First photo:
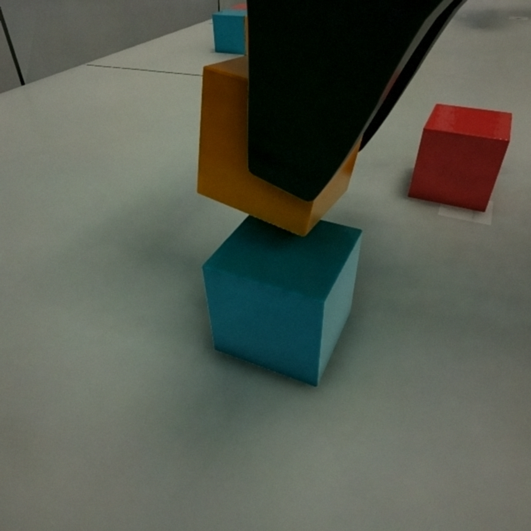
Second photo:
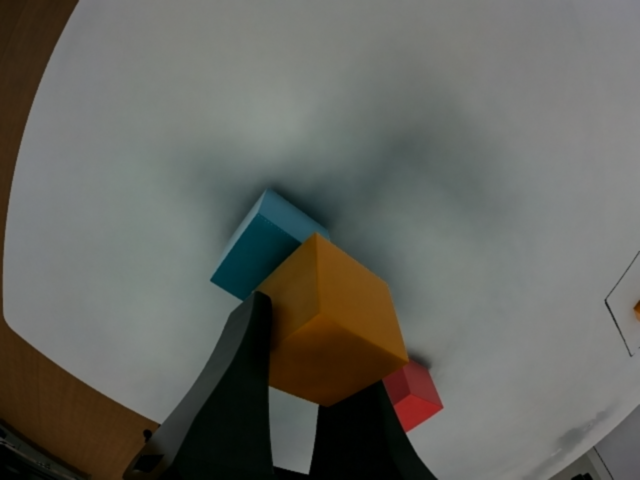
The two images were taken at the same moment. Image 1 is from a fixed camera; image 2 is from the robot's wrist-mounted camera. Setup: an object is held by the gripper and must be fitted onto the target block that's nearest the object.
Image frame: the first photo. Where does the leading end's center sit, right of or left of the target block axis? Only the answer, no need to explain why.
left

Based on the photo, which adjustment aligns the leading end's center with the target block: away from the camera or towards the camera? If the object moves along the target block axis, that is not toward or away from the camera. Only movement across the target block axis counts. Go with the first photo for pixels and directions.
towards

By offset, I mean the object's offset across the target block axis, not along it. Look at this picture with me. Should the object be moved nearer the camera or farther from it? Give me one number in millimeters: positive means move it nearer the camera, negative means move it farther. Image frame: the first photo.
+20 mm

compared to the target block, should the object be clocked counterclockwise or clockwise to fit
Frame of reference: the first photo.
counterclockwise

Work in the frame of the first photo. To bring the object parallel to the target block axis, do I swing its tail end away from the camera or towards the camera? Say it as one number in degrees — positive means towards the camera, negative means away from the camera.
+1.2

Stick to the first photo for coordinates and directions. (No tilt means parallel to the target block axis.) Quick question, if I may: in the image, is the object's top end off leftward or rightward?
It is off 9.2° rightward.

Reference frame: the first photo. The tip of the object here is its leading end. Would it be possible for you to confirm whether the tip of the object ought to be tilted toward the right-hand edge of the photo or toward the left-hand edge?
It ought to be tilted toward the right-hand edge.

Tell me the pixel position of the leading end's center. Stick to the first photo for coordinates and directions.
(275, 192)

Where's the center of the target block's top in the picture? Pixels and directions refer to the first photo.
(286, 245)

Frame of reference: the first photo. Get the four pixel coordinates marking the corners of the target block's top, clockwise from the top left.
(257, 203), (364, 227), (324, 302), (199, 265)

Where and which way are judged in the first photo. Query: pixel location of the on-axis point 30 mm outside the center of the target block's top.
(287, 159)

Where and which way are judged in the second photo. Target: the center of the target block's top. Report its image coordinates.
(270, 275)

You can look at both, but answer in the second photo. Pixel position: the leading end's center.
(319, 288)

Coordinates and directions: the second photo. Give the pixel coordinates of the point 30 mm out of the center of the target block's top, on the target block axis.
(264, 319)

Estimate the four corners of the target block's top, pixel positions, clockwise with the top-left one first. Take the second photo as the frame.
(257, 212), (337, 267), (282, 325), (207, 281)

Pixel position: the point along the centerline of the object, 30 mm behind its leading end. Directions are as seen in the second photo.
(322, 347)

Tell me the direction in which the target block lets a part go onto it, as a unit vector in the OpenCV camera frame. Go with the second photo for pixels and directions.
[-0.06, -0.42, 0.90]

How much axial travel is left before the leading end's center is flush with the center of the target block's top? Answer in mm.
8 mm

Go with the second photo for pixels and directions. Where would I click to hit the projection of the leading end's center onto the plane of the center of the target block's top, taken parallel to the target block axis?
(318, 277)

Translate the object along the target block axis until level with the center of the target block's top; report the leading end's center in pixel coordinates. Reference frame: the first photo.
(275, 212)
